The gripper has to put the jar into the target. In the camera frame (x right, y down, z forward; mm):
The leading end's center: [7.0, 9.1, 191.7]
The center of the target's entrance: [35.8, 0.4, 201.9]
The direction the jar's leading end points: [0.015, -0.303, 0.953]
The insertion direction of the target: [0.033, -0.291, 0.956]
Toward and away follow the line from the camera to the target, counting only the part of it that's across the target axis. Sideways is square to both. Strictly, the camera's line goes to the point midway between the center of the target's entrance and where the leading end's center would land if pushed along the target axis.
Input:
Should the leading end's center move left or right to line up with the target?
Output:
Right

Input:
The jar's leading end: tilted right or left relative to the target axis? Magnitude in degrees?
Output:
1° left

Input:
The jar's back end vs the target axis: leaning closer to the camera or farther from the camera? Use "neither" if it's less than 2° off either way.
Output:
neither
